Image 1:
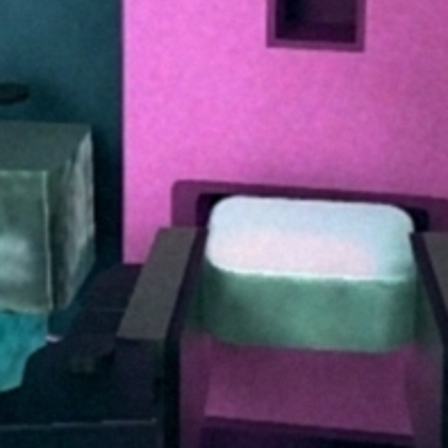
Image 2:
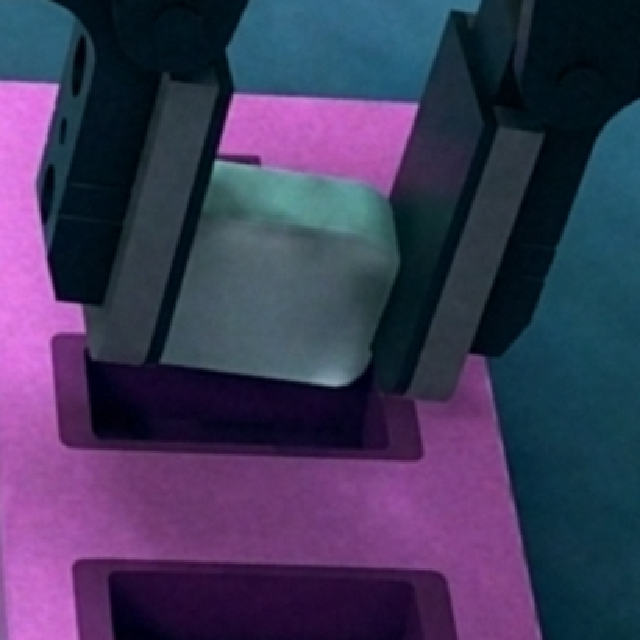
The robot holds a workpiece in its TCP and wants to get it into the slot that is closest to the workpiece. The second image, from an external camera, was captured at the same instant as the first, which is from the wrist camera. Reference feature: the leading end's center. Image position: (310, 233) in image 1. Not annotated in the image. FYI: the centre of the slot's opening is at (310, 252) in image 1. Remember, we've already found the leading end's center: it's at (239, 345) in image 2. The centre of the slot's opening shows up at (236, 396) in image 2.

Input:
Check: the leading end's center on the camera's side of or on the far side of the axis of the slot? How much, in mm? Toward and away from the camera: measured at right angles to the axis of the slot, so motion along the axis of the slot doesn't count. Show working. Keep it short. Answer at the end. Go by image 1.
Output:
Image 1: leading end at (310, 233), slot at (310, 252)
Image 2: leading end at (239, 345), slot at (236, 396)
Let g be the gap along the axis, d the offset away from image 1's camera, and s the offset to the right in image 1
s ≈ -0.6 mm
In image 1 it looks -2.4 mm out along the axis: 0.43 g + 0.9 d = -2.4
In image 2 it looks 5.6 mm out along the axis: 0.76 g - 0.65 d = 5.6
Solving: g = 3.6 mm, d = -4.4 mm
So: Camera's side, 4.4 mm

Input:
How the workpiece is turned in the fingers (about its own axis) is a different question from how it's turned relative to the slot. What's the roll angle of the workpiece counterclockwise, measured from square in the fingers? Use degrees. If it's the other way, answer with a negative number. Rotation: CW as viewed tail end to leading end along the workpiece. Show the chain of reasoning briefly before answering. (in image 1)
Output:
Across its leading end, its midline runs from (216, 228) to (404, 238)
Square in the fingers, that would run from (216, 231) to (405, 236)
So it's rolled about 2° clockwise
So: -2

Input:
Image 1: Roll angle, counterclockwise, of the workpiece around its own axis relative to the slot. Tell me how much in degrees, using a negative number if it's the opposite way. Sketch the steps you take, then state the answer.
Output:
Across its leading end, its midline runs from (216, 228) to (404, 238)
Matched to the slot, that would run from (216, 230) to (405, 236)
So it's rolled about 1° clockwise
So: -1

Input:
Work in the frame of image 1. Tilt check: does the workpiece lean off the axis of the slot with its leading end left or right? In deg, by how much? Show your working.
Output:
Leading end at (310, 233)
20 mm back along its center line: (308, 304)
If it were straight, that would be at (292, 302)
The difference has a component of 15.7 px right
At about 8.34 px/mm, that's 15.7 / 8.34 = 1.9 mm
Its tail end leans asin(1.9 / 20) = 5° that way, so its leading end points left
So: Left, 5°
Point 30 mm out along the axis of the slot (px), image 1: (282, 364)
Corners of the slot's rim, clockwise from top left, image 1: (196, 191), (429, 208), (425, 313), (195, 294)
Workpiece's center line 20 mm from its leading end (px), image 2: (282, 205)
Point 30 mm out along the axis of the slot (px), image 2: (274, 183)
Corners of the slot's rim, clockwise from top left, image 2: (83, 343), (374, 356), (391, 450), (92, 438)
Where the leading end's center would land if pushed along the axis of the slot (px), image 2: (235, 370)
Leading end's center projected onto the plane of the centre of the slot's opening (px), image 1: (313, 222)

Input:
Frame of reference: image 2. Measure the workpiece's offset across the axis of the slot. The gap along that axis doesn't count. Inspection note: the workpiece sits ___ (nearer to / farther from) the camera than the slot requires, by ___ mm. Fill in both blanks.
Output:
Farther from, 4.4 mm
